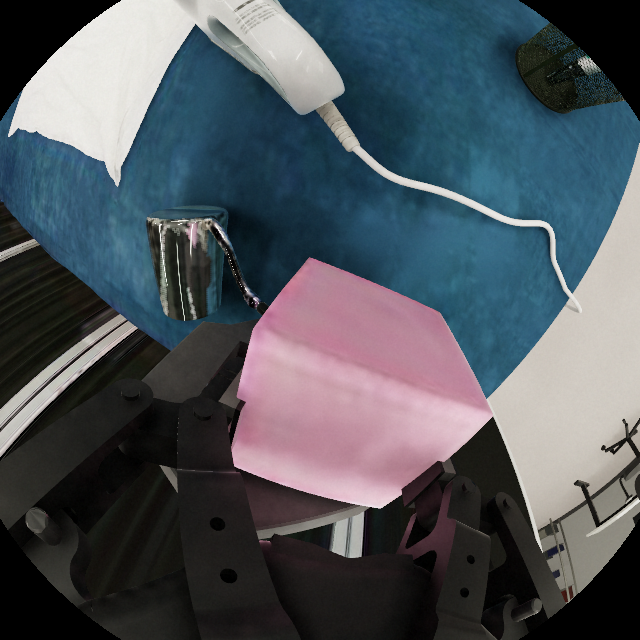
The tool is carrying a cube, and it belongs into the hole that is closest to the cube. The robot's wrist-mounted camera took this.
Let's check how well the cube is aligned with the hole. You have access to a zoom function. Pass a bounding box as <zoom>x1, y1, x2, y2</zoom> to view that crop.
<zoom>60, 240, 440, 620</zoom>
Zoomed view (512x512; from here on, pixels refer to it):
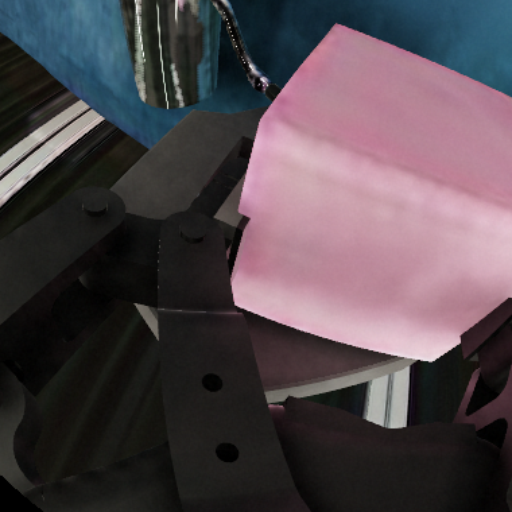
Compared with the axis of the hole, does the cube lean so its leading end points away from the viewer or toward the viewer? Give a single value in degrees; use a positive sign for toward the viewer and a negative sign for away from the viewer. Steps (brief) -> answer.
Leading end at (347, 257)
50 mm back along its center line: (408, 158)
If it were straight, that would be at (409, 158)
The difference has a component of 0.5 px toward the viewer
At about 1.91 px/mm, that's 0.5 / 1.91 = 0.3 mm
Its tail end leans asin(0.3 / 50) = 0° that way
Answer: 0
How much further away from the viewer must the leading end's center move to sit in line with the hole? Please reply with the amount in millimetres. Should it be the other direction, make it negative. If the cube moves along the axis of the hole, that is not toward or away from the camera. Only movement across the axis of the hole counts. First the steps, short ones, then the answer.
Leading end at (347, 257), hole at (290, 214)
Gap along the axis ≈ 2.7 mm
Pushed straight in, it lands at (345, 261)
Its miss has a component of 18.1 px toward the viewer
Scale that way ≈ 1.96 px/mm
Offset = 18.1 / 1.96 = 9.2 mm
Answer: +9.2
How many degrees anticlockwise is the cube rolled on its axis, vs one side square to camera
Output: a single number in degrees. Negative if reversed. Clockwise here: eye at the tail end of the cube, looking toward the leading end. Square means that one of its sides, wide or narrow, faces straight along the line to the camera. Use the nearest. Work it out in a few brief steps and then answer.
Across its leading end, its midline runs from (257, 224) to (431, 283)
Square to the camera, that would run from (269, 207) to (428, 303)
So it's rolled about 17° anticlockwise
Answer: +17
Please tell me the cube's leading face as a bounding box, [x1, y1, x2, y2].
[221, 168, 432, 362]
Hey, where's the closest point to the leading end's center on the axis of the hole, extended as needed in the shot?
(291, 210)
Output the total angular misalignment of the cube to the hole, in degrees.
0
